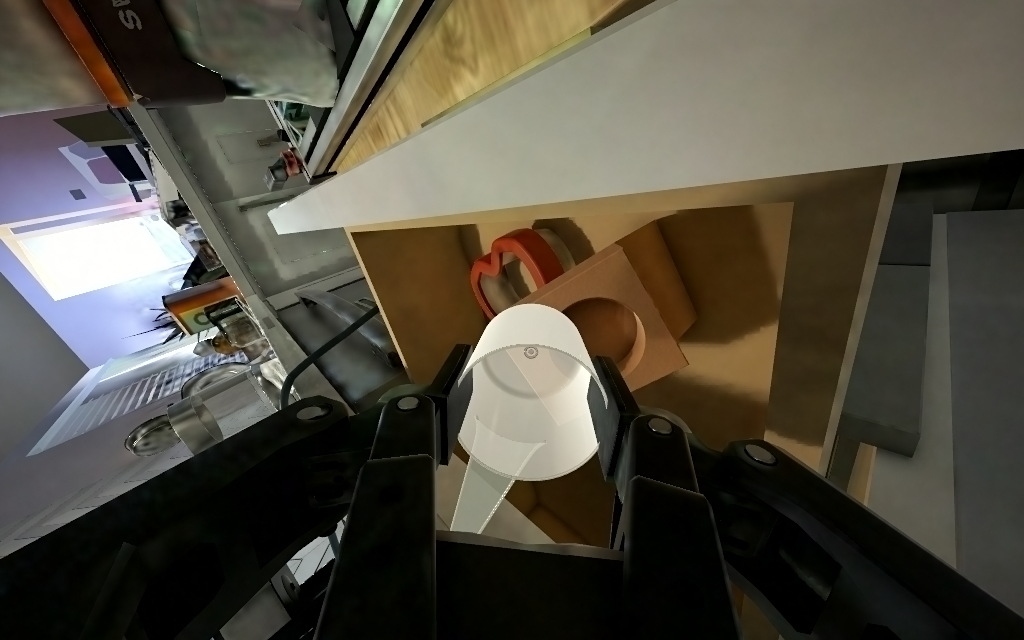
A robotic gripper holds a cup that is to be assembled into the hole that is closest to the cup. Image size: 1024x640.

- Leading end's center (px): [531, 351]
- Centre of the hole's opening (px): [595, 343]
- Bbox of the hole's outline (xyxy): [548, 297, 645, 385]
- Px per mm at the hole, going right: 2.1
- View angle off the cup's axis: 24°
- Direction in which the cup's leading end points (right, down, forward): [0.07, -0.31, 0.95]
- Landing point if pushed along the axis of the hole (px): [534, 332]
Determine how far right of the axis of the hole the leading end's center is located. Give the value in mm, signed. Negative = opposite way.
-30
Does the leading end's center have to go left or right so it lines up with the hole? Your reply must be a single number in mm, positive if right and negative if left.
30
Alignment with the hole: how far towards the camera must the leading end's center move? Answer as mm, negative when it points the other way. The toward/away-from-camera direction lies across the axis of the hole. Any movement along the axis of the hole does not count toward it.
-8
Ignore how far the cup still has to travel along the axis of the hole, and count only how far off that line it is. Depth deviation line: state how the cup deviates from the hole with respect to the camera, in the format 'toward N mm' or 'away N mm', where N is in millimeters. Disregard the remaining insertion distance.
toward 8 mm
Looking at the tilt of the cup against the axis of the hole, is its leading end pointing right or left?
Left
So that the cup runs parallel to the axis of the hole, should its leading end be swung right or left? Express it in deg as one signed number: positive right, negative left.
3
